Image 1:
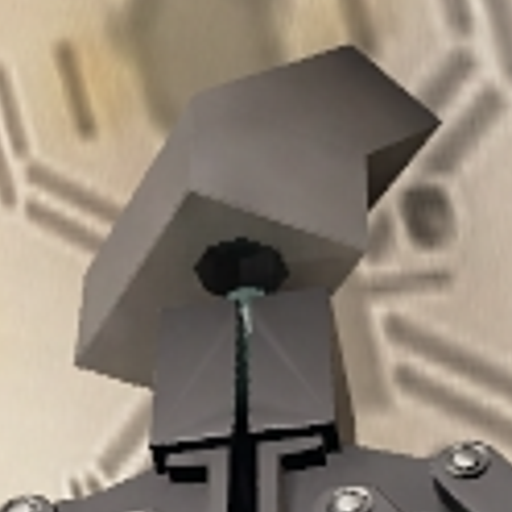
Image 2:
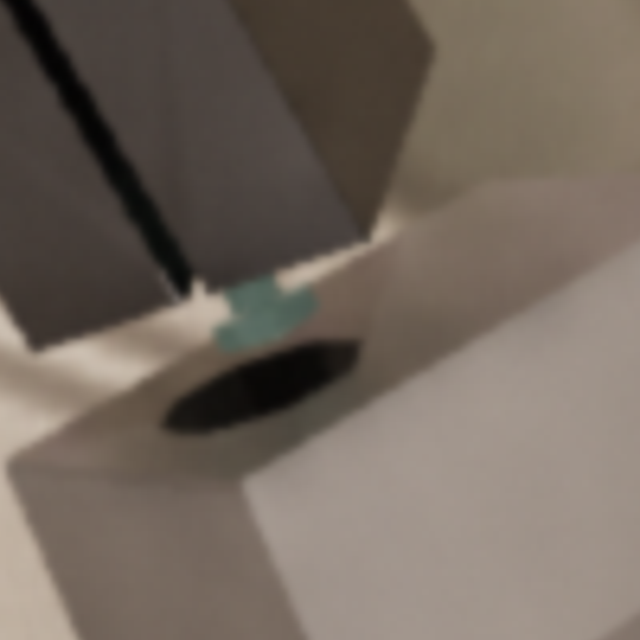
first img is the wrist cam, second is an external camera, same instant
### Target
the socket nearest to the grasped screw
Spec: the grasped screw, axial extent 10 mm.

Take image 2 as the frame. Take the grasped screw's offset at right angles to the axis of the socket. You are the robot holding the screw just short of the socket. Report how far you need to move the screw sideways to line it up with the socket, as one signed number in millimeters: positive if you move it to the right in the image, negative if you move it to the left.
-1 mm
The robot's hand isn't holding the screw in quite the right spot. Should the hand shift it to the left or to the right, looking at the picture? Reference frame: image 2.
It should shift it to the left.
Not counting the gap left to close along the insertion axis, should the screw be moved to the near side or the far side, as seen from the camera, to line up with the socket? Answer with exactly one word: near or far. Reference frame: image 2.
near
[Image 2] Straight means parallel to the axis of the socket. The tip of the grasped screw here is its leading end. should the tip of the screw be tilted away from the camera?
yes
